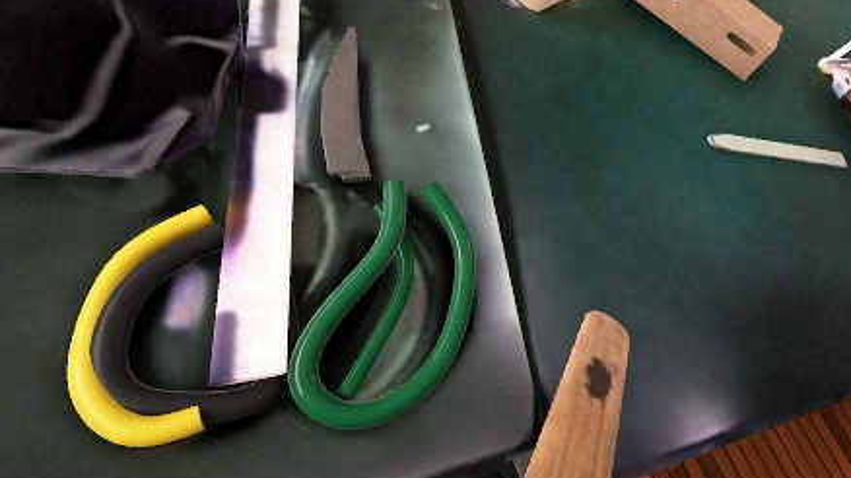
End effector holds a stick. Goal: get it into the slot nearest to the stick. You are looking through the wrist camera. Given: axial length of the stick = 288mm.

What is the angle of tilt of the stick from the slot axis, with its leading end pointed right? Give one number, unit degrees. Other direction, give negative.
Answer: -7
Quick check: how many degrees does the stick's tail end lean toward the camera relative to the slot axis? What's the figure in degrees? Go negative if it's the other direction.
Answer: 28
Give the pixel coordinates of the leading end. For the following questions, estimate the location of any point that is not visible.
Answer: (610, 318)
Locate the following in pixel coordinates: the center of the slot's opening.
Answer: (741, 44)
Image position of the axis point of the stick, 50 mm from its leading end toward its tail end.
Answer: (588, 402)
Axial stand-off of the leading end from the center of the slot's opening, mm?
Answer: Hard to tell at this size: about 218 to 262 mm. A closer look would settle it.
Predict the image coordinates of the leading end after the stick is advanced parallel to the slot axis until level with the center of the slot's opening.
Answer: (739, 41)
